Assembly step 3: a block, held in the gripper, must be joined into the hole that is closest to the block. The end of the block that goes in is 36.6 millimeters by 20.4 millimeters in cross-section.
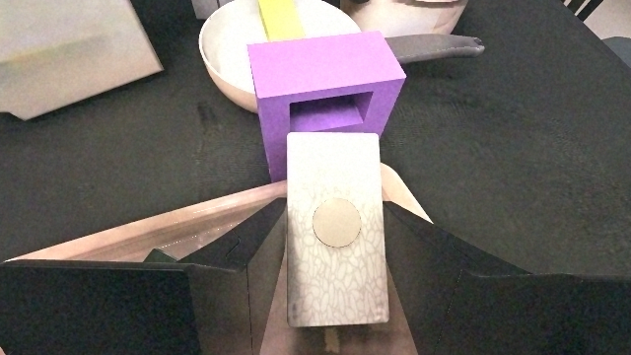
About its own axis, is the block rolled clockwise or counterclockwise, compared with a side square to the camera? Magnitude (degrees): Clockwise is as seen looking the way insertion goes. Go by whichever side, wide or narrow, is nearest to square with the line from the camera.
clockwise, 9 deg

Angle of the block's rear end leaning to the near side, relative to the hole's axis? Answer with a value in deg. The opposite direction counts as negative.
-14

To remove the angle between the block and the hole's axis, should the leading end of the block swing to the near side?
no

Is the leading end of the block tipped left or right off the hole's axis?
right

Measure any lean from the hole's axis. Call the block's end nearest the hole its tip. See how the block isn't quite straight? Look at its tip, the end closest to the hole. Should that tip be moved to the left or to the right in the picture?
Left

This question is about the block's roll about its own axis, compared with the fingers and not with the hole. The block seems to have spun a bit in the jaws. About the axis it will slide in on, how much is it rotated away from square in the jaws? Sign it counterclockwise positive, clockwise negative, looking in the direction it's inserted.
-3°

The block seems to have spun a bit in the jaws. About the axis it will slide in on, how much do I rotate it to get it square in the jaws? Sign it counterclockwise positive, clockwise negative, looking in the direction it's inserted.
3°

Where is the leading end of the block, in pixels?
(330, 140)

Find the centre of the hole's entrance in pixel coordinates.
(330, 114)

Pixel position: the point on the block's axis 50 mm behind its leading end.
(333, 261)

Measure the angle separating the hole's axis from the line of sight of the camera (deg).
51 deg

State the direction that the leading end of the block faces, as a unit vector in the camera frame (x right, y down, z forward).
[-0.02, -0.98, 0.20]

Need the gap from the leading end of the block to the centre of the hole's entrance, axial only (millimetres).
14.2 mm

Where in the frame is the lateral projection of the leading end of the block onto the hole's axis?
(338, 138)

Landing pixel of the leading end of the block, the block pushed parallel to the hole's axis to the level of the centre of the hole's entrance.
(321, 115)
